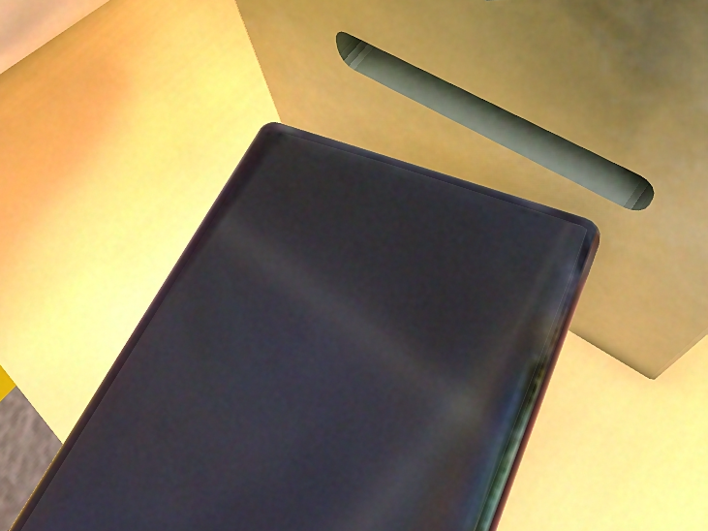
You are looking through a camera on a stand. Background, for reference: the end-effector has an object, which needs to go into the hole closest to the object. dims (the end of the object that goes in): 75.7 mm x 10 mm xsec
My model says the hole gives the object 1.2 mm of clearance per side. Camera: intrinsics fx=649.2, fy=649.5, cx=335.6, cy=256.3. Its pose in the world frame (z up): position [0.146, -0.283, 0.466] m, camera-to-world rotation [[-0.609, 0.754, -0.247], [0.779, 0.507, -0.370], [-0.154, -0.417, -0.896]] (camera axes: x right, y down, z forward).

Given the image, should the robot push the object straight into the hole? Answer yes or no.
No. Swing the object's tail end 11° left and 6° to the far side, pivoting on its leading end. Shift the object 0.2 cm right and 0.1 cm to the near side. Then push it straight in.

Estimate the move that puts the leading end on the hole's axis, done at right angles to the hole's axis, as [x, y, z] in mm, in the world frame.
[0.0, 2.3, 0.5]

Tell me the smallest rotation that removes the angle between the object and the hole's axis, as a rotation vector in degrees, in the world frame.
[0, 2, -12]

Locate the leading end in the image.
(421, 171)

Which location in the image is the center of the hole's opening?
(477, 115)

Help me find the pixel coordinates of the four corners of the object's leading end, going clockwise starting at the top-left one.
(267, 114), (603, 216), (594, 237), (276, 136)

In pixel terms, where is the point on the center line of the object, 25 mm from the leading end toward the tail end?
(371, 271)

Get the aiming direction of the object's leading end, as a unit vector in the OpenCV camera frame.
[0.44, -0.83, 0.34]

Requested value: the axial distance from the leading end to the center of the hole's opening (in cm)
1.8 cm

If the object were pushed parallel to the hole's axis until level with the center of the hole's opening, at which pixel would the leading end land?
(468, 112)

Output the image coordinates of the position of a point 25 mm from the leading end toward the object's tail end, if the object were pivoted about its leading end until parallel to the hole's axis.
(349, 261)
